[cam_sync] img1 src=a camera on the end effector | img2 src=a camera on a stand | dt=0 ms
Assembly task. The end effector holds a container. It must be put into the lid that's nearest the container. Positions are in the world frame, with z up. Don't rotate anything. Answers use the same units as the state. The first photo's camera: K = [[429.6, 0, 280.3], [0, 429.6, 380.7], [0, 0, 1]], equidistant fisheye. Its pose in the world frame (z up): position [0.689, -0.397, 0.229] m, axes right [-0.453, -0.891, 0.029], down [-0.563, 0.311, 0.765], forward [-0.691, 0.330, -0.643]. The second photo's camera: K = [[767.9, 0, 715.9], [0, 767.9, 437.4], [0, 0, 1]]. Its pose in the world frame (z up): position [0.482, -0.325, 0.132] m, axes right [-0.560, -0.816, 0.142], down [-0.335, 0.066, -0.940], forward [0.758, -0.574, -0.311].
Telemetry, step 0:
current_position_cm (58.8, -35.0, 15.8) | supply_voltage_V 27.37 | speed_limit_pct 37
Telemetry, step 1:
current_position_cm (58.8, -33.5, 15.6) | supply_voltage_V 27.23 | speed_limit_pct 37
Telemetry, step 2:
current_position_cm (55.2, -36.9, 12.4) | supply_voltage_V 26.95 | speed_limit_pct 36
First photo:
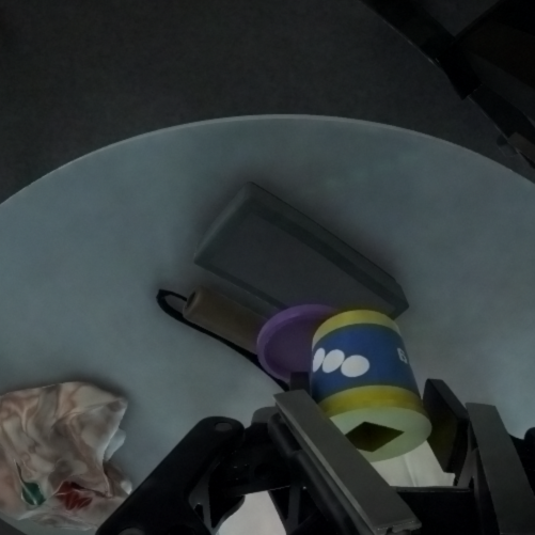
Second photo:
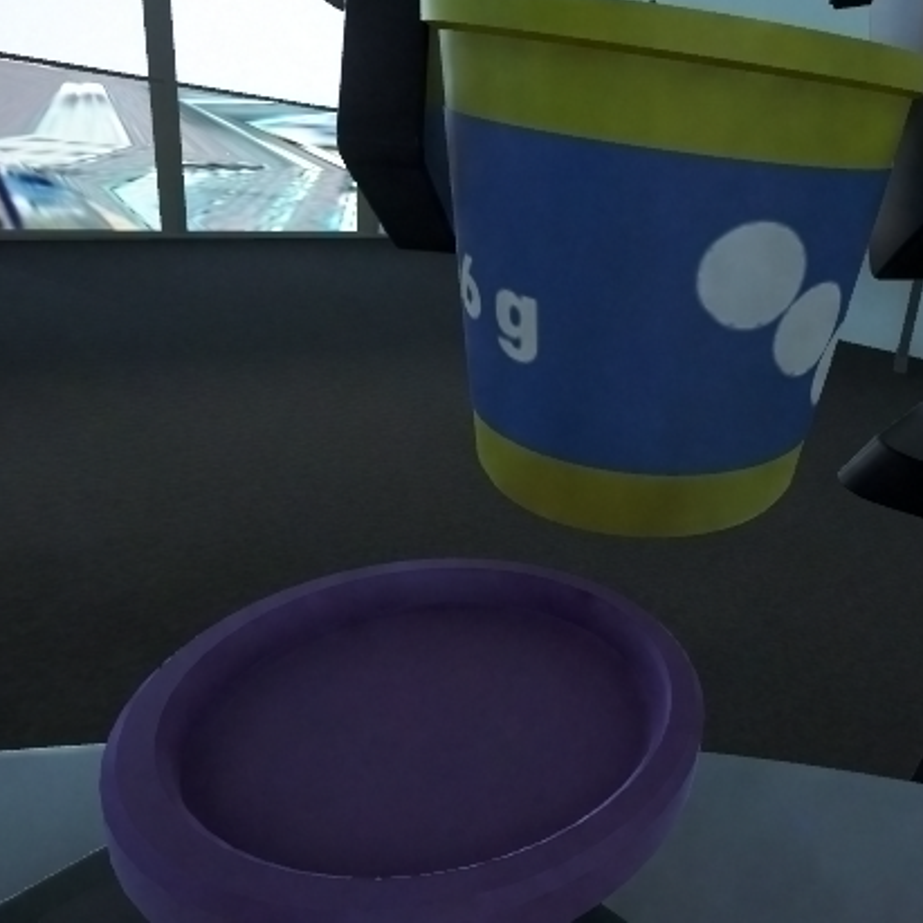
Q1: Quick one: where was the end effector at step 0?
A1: (58.8, -35.0, 15.8)
